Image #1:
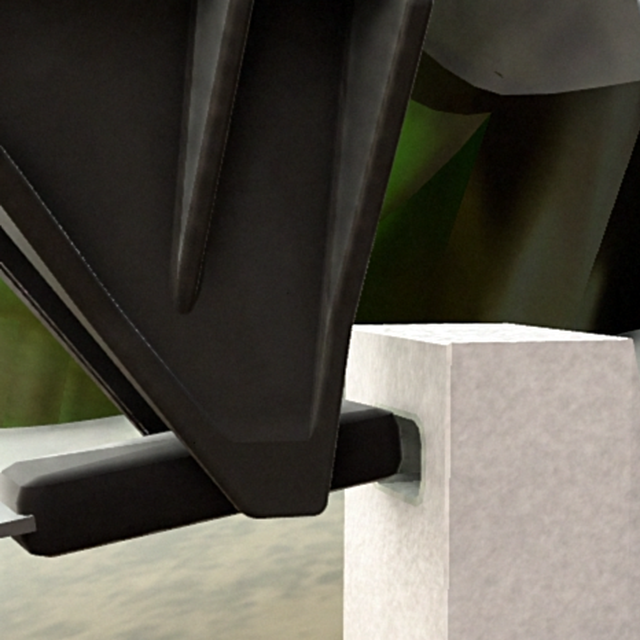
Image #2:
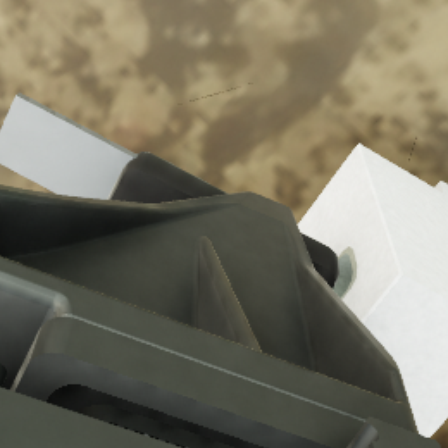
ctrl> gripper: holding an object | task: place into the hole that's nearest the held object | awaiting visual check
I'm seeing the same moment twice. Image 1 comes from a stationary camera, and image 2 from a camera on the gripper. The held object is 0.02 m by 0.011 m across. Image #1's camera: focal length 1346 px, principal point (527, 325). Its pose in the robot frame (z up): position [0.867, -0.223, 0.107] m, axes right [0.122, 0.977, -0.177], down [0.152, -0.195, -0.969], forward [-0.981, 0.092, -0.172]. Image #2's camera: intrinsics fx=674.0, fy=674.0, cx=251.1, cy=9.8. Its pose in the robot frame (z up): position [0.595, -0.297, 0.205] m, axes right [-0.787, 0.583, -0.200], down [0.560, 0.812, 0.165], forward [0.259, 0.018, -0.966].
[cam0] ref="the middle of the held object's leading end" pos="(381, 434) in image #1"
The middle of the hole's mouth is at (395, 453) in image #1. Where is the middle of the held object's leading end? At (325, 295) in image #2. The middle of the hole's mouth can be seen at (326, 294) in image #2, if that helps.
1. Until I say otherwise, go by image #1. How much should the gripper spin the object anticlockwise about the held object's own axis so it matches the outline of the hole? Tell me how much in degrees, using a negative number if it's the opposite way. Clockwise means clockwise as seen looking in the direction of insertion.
0.6

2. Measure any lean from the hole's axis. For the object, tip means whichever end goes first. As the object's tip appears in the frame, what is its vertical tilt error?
Tip tilted up

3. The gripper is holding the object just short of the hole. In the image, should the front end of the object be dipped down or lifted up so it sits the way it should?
down

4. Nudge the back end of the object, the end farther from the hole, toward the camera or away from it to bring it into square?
Away from it

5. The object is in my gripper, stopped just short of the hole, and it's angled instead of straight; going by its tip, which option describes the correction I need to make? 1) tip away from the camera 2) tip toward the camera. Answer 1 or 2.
2

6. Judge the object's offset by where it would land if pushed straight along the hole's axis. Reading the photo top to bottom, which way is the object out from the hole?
Toward the top

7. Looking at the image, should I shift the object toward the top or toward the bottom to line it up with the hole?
Shift it toward the bottom of the image.

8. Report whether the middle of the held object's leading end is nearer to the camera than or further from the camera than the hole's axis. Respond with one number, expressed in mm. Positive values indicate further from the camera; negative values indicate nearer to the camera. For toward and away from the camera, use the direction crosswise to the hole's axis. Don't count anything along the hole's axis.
1

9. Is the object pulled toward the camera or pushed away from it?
pushed
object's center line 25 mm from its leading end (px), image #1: (228, 466)
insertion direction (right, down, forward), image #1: [0.89, -0.01, 0.45]
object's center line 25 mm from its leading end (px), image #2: (231, 245)
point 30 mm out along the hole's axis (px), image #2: (220, 236)
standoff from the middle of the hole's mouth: 2 mm
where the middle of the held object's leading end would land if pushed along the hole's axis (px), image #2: (331, 298)
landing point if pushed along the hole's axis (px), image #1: (392, 433)

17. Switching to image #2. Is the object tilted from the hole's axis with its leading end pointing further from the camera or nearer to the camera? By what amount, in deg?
9.4° nearer

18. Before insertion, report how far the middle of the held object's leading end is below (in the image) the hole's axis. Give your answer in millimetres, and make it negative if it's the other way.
0

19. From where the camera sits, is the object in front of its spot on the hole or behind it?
in front

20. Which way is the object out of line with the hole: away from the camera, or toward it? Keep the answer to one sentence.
It is out of line toward the camera.
